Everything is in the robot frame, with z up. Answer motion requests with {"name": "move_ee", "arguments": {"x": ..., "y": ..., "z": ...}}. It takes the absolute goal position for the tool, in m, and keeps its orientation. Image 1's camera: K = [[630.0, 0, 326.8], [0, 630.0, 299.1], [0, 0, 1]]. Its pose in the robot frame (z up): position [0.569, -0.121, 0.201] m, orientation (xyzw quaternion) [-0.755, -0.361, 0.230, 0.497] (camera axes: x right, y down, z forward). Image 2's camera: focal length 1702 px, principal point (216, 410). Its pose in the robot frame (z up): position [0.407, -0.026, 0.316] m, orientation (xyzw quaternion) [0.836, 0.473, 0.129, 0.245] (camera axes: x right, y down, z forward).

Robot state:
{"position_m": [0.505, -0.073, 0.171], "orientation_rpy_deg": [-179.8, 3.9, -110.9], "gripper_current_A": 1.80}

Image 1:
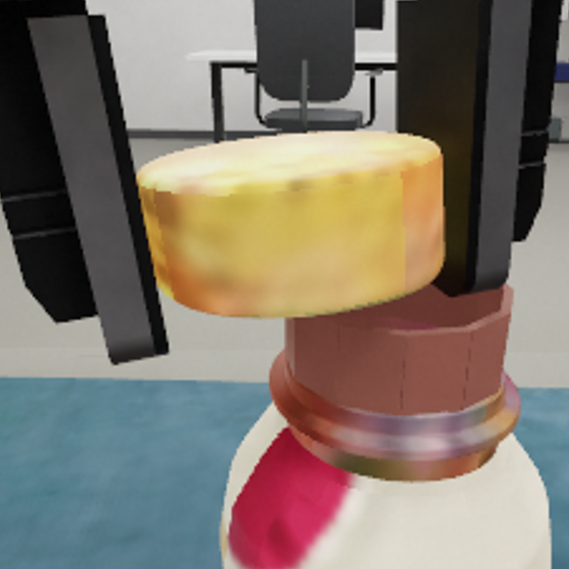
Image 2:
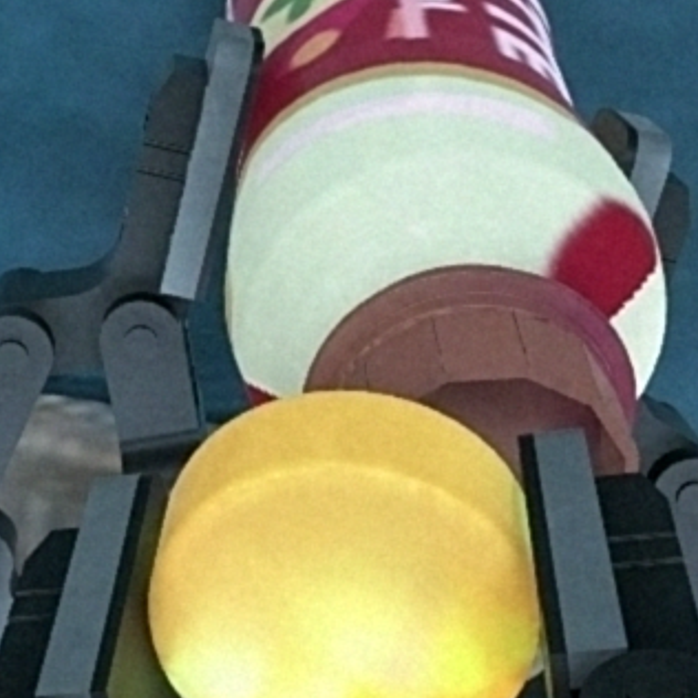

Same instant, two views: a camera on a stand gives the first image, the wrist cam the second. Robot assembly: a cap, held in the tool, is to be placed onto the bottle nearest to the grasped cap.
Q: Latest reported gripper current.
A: 1.80 A
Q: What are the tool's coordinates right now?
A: [0.505, -0.073, 0.171]
